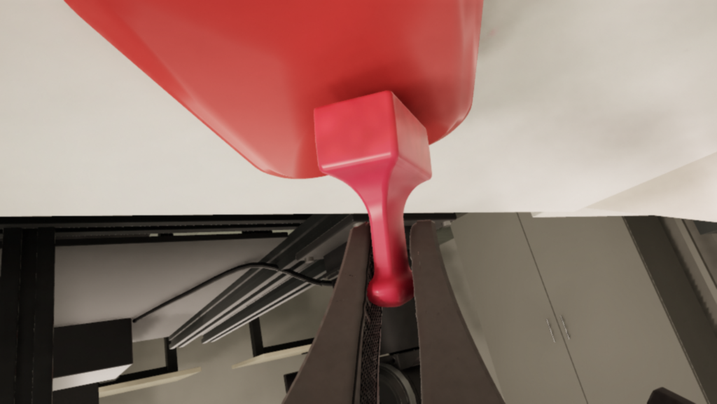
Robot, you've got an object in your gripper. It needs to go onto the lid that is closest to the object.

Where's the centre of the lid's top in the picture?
(336, 83)

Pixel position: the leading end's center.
(376, 119)

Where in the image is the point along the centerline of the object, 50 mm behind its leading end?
(395, 293)

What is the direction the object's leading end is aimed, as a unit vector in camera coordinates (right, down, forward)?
[-0.10, -0.99, 0.12]

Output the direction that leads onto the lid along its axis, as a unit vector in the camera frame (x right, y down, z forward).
[-0.22, -0.92, 0.33]

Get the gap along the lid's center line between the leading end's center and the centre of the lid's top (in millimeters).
6 mm

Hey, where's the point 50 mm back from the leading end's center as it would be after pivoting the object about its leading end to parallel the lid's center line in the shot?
(422, 288)

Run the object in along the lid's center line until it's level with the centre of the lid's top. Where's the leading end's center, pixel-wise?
(371, 101)

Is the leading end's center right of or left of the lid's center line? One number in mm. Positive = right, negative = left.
8

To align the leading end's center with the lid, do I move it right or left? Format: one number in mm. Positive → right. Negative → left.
-8

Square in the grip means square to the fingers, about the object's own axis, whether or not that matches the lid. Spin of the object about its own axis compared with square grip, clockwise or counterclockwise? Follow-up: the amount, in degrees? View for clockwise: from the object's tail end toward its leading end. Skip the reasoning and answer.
counterclockwise, 10°

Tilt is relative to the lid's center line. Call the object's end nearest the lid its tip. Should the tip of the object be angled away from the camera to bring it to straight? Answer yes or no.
yes

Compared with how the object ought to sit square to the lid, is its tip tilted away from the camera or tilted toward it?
Toward it

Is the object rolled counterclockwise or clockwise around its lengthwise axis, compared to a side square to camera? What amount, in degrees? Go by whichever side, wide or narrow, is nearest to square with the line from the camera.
counterclockwise, 17°

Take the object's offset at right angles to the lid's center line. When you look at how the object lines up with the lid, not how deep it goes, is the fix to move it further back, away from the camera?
No

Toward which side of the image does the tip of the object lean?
Right

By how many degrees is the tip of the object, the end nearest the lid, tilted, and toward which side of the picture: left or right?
8° to the right

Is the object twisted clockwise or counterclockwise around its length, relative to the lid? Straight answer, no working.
counterclockwise

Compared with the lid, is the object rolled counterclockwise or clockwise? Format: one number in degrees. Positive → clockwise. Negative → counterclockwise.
-12
